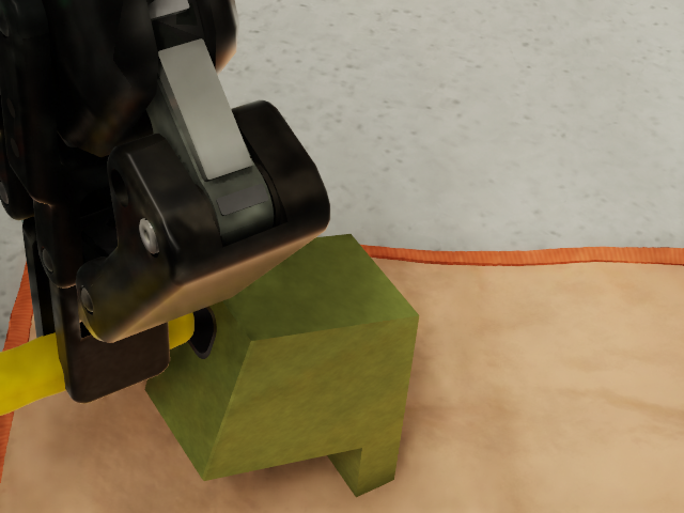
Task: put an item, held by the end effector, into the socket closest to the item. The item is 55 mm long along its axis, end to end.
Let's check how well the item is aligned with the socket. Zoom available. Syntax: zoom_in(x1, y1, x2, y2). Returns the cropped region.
zoom_in(20, 170, 300, 450)
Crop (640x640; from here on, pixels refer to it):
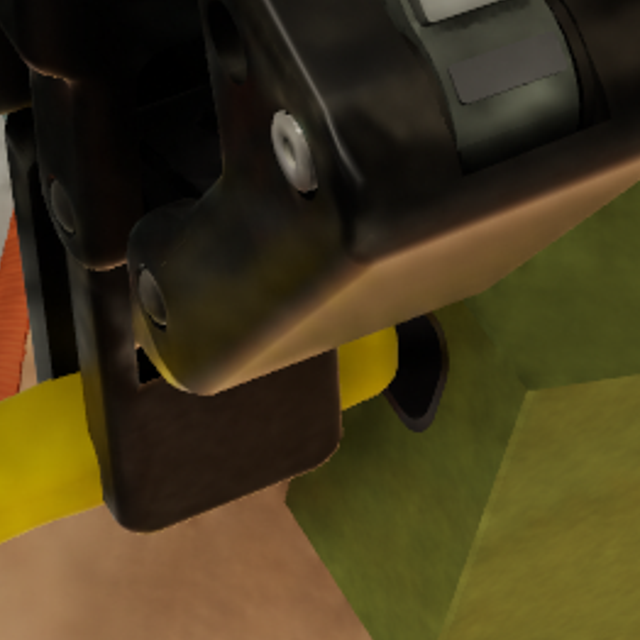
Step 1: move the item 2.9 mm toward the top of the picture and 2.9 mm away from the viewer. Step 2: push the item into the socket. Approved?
Not yet. That move goes the wrong way. Tilt the item's rear end 12.6 degrees toward the top of the picture and 11.3 degrees toward the viewer, pivoting on its leading end. Shift the item 2.9 mm toward the bottom of the picture and 2.9 mm away from the viewer. Then slide it straight in.
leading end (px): (383,324)
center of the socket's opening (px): (406,351)
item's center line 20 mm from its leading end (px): (189,397)
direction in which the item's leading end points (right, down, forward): [0.85, -0.33, 0.41]
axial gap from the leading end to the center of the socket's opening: 3.7 mm
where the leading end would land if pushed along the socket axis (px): (417,319)
